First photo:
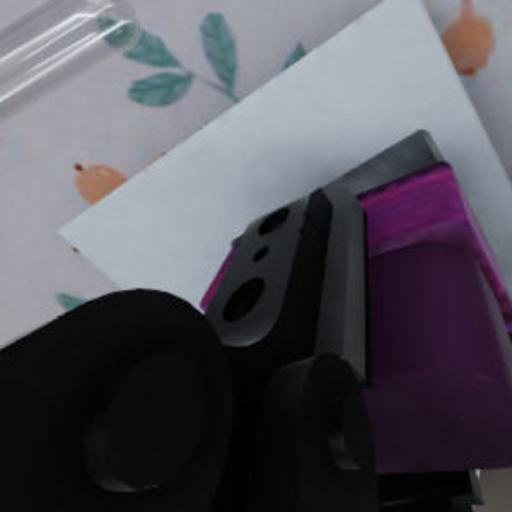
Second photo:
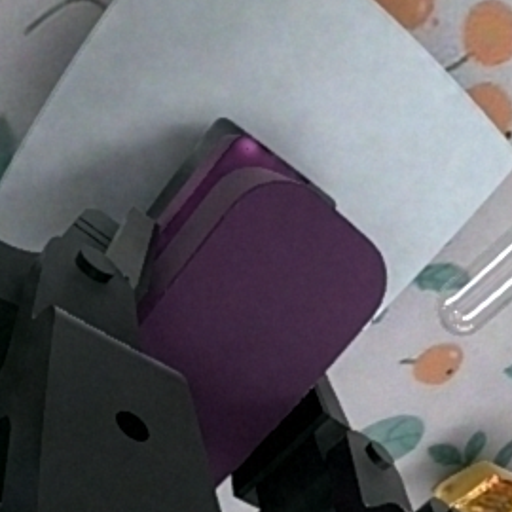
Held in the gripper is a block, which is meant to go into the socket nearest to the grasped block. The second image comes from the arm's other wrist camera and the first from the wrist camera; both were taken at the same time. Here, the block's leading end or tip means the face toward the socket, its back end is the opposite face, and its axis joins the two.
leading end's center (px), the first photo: [354, 252]
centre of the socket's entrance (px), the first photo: [352, 234]
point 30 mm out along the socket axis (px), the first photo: [357, 314]
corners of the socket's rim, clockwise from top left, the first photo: [227, 243], [425, 125], [480, 224], [296, 317]
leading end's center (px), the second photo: [195, 289]
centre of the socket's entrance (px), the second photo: [195, 268]
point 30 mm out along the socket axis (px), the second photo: [197, 342]
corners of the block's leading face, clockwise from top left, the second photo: [227, 129], [338, 222], [169, 423], [58, 354]
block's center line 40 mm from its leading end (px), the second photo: [215, 373]
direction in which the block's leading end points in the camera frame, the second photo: [-0.13, -0.31, 0.94]
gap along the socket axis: 9.3 mm
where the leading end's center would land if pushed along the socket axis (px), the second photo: [195, 270]
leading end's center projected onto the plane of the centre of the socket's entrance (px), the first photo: [353, 232]
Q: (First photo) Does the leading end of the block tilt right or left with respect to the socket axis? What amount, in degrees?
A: right, 8 degrees
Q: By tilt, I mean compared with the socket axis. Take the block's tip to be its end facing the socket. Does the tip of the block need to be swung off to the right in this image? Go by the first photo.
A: No.
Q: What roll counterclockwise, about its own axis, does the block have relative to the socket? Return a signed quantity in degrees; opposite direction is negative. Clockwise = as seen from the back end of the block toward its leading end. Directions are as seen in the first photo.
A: -2
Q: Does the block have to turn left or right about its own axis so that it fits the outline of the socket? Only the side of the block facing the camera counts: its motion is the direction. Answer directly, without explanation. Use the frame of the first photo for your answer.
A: left
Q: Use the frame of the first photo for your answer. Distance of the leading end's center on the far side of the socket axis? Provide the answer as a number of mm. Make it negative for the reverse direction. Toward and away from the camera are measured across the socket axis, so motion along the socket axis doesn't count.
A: -0.4
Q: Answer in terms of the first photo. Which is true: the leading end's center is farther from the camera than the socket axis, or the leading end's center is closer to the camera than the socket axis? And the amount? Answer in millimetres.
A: closer, 0.4 mm
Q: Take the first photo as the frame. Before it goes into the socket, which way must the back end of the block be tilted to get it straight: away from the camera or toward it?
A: The back end must be tilted 9° toward the camera.
